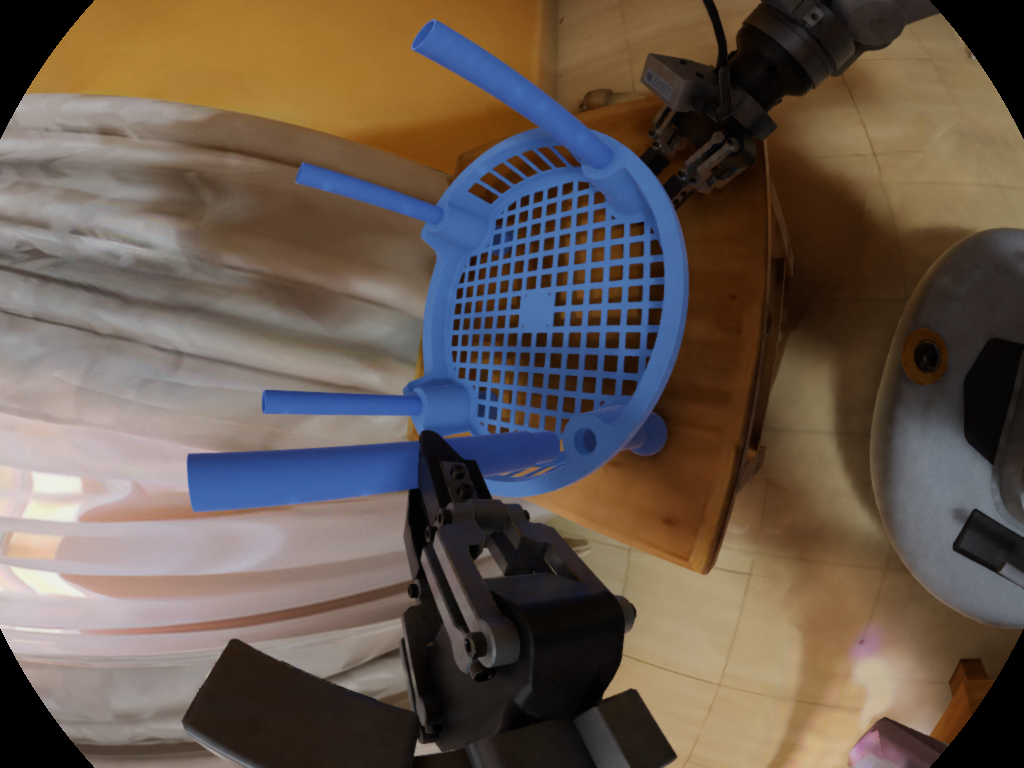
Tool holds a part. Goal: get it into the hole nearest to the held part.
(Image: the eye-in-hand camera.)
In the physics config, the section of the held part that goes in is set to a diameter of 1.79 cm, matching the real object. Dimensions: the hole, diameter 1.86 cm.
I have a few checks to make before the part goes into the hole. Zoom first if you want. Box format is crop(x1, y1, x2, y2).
crop(450, 350, 640, 540)
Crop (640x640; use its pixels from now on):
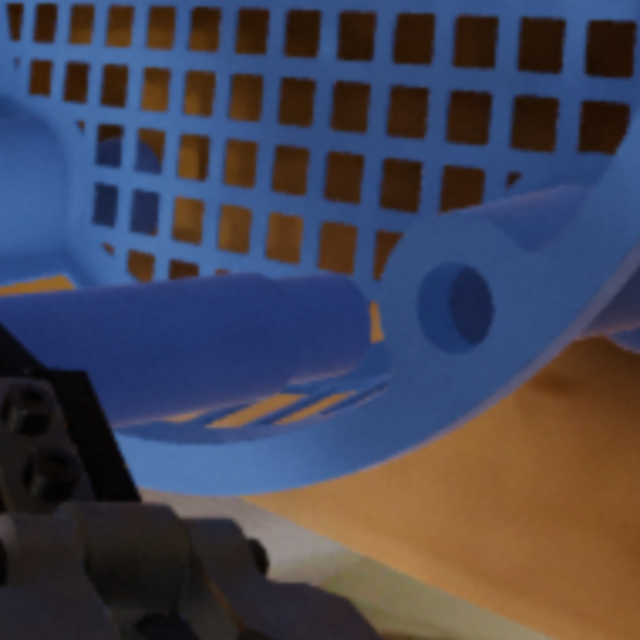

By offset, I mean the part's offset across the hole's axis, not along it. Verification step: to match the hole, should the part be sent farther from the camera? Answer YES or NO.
YES

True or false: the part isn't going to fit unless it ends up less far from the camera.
False

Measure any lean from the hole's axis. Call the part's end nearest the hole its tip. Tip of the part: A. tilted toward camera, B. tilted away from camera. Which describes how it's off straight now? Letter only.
A

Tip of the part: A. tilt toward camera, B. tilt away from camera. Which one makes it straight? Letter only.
B

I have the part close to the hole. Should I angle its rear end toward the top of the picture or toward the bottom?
Top

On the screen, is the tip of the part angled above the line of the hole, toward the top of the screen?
Yes
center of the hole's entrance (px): (454, 308)
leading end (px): (336, 322)
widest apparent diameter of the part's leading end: 103 px
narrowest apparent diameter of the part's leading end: 75 px
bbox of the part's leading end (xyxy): [299, 271, 375, 373]
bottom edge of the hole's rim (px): (459, 353)
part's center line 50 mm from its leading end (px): (108, 356)
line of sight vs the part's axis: 43°
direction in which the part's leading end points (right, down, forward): [0.74, 0.01, 0.67]
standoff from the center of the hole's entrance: 44.7 mm
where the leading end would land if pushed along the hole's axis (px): (475, 306)
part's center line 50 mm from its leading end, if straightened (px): (123, 345)
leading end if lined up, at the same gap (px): (314, 324)
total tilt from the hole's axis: 4°
